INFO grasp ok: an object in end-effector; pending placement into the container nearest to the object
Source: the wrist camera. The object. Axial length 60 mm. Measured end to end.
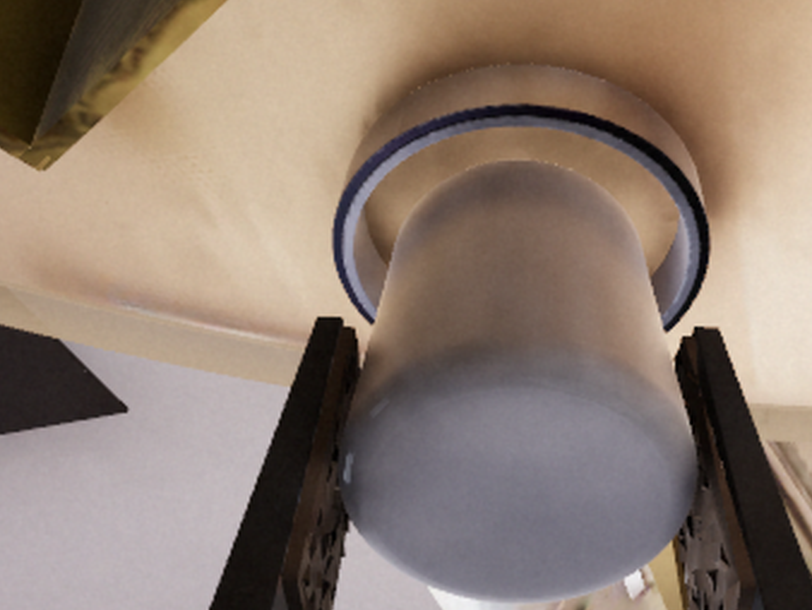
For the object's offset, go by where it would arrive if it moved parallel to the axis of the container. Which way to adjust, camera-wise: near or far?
Far.
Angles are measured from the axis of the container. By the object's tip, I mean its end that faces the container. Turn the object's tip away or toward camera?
toward
